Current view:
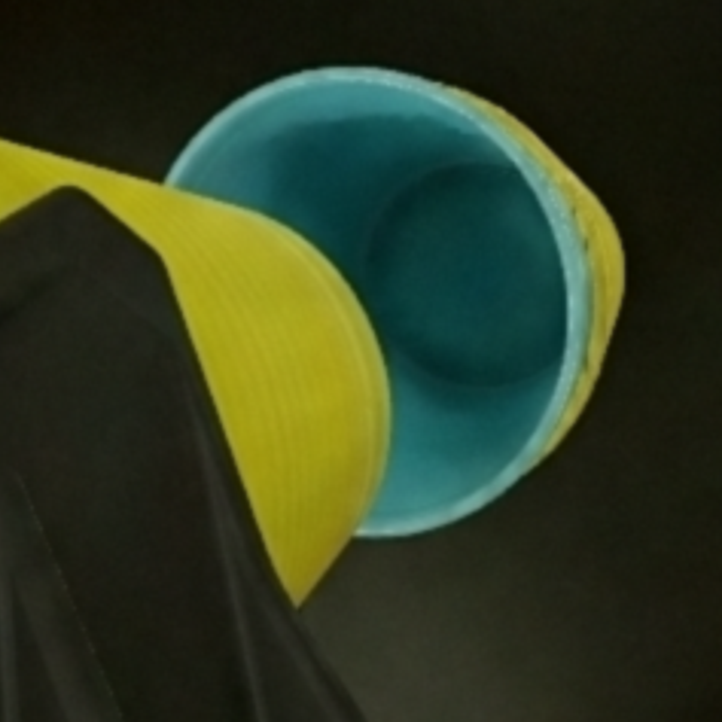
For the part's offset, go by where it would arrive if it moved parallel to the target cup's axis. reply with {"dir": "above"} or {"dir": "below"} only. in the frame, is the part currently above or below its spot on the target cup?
{"dir": "below"}
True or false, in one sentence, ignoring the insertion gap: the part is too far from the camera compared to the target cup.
True, it is too far from the camera.
